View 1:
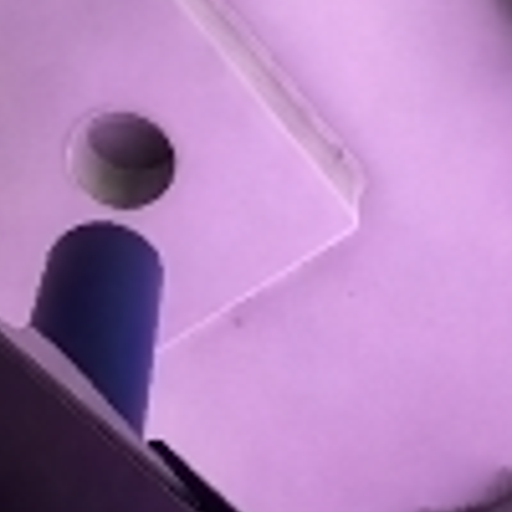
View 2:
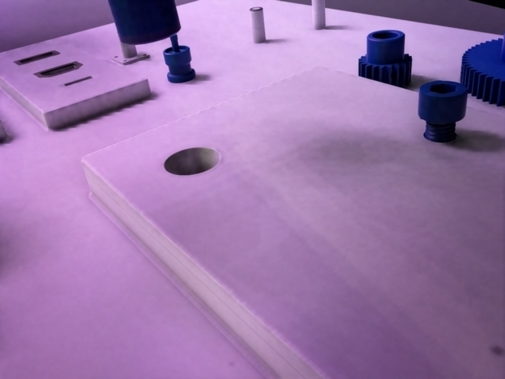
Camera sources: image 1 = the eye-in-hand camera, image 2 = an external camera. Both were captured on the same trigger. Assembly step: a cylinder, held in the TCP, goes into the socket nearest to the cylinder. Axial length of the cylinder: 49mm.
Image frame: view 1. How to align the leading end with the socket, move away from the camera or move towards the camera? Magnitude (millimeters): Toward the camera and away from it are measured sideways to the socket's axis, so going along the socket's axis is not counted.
3.3 mm away

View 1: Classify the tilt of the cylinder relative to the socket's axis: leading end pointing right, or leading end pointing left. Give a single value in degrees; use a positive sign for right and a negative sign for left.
-3

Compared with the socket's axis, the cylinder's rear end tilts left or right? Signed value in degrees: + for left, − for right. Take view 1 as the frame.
-3
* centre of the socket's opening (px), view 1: [121, 161]
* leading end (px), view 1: [104, 272]
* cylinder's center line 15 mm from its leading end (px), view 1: [92, 335]
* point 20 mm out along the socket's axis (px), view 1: [100, 221]
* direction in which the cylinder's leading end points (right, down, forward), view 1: [0.09, -0.37, 0.92]
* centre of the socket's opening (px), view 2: [192, 160]
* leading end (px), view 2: [151, 35]
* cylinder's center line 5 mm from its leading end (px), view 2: [145, 15]
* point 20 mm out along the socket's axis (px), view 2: [179, 97]
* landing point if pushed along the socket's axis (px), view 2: [179, 165]
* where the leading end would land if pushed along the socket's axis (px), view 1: [143, 149]

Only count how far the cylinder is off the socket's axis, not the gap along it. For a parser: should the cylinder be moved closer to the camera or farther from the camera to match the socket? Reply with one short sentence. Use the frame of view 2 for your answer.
It should be moved farther from the camera.

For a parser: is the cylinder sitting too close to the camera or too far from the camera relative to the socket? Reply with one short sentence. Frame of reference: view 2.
It is too close to the camera.
